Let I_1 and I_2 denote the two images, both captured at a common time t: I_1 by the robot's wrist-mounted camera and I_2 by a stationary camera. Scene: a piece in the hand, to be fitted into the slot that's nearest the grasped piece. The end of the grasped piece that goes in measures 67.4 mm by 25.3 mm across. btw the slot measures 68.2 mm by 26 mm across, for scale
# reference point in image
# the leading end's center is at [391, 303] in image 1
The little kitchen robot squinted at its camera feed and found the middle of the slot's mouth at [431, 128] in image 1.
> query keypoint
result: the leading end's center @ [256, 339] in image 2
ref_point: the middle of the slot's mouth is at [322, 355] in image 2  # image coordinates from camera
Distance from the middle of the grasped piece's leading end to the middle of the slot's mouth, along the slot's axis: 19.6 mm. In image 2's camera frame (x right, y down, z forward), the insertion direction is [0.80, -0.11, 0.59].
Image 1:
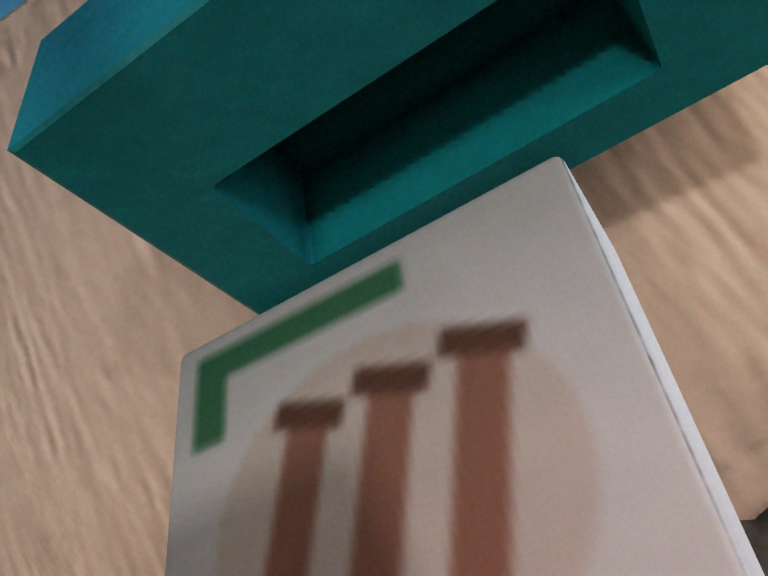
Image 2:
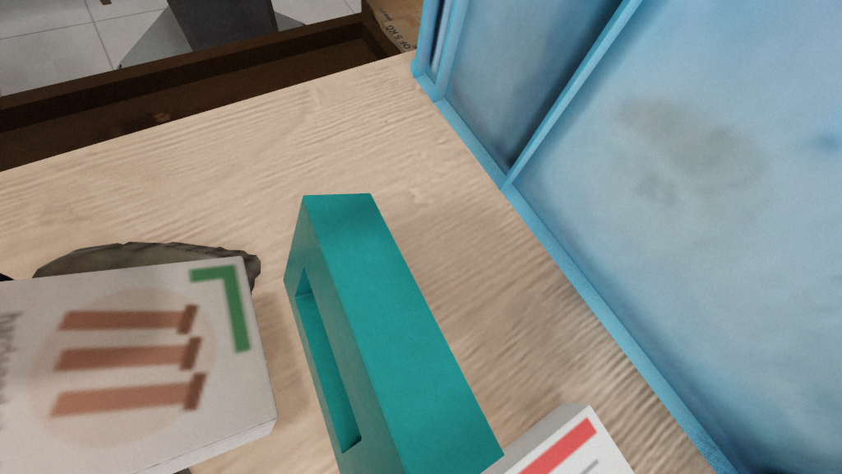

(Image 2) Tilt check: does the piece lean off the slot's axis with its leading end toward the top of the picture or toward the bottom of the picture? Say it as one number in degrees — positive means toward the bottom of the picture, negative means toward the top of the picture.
0
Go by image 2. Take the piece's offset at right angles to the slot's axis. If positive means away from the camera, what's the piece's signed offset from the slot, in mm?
+15.5 mm
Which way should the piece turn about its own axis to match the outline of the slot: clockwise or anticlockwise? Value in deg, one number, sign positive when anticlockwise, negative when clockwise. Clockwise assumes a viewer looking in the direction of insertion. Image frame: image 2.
0
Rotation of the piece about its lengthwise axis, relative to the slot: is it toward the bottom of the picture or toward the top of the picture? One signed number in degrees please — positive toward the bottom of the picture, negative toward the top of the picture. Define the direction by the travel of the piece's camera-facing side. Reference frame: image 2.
0
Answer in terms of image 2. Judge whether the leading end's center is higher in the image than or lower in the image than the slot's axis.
higher
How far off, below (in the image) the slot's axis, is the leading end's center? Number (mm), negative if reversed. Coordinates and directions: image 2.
-13.1
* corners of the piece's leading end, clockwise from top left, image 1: [178, 355], [558, 149], [616, 248], [277, 408]
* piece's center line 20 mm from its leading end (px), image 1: [411, 415]
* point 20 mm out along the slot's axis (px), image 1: [458, 219]
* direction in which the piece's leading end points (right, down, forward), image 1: [-0.14, -0.77, 0.62]
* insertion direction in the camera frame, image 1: [-0.14, -0.77, 0.62]
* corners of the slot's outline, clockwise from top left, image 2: [303, 265], [362, 439], [342, 454], [294, 297]
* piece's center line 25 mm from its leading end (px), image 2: [179, 358]
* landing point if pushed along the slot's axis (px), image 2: [305, 326]
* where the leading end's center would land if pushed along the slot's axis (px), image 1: [374, 216]
